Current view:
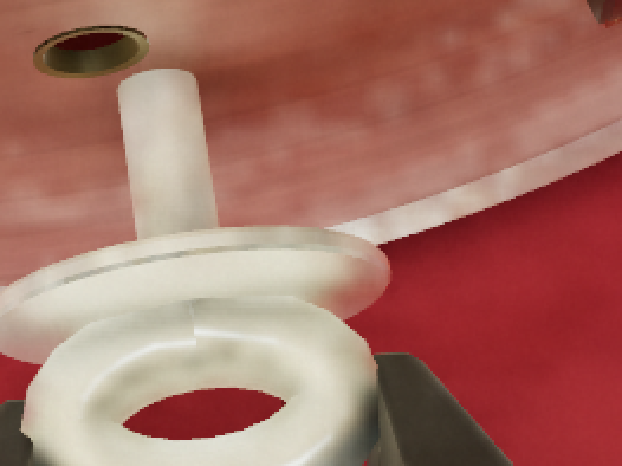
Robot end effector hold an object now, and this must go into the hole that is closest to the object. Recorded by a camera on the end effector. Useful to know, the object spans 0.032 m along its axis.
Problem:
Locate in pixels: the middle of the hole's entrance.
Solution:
(91, 55)
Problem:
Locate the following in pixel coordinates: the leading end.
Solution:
(156, 84)
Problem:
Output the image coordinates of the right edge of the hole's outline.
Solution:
(137, 48)
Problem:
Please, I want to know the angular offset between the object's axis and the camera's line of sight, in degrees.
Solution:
67.2
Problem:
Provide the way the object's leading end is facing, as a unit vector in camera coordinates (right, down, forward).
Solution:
[-0.15, -0.93, 0.34]
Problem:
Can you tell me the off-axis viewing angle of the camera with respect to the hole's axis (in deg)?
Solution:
66.4
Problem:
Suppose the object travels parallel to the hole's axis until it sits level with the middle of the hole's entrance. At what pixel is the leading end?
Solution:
(154, 67)
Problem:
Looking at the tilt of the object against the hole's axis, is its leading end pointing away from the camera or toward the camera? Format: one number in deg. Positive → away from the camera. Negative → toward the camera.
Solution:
+0.6
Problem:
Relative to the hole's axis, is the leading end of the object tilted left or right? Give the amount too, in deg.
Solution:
1.1° right
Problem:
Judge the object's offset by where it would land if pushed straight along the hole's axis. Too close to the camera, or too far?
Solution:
Too far.
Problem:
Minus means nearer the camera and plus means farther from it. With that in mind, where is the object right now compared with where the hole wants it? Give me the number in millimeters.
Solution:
+4 mm
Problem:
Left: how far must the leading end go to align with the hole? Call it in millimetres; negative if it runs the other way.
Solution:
+4
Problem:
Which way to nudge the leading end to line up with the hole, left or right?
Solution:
Left
